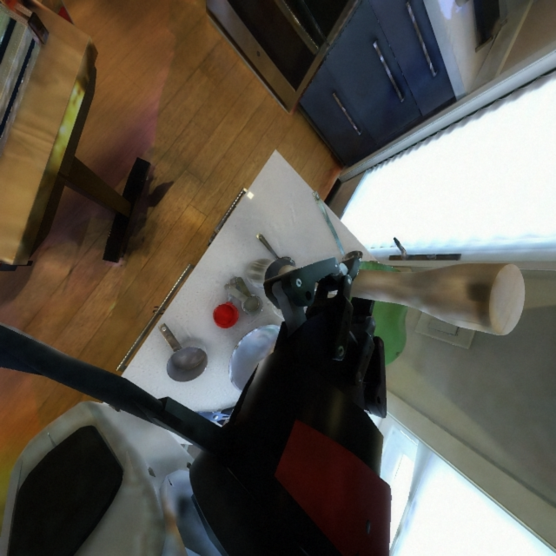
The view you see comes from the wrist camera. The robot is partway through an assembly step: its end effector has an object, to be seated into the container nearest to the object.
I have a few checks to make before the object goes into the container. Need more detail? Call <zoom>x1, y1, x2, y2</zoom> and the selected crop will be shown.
<zoom>240, 250, 340, 350</zoom>
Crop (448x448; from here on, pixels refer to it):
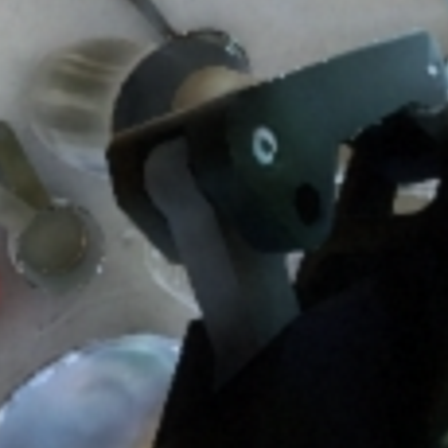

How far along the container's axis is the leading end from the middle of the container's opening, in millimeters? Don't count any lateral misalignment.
Hard to tell from this far: about 0 to 30 mm. A closer look would help.

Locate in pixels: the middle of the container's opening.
[191, 124]

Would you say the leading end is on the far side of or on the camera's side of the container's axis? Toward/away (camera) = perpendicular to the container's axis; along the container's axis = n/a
far side

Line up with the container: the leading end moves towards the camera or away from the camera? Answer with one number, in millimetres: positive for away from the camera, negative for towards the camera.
-7.5

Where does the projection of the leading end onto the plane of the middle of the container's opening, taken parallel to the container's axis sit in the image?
[209, 111]

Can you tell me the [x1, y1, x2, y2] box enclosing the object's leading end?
[171, 67, 253, 156]

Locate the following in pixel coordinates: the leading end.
[213, 112]

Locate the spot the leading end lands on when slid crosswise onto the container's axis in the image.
[195, 125]

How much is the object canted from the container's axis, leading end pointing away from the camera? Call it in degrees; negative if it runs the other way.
5.8

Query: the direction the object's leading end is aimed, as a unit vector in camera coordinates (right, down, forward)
[-0.34, -0.06, 0.94]
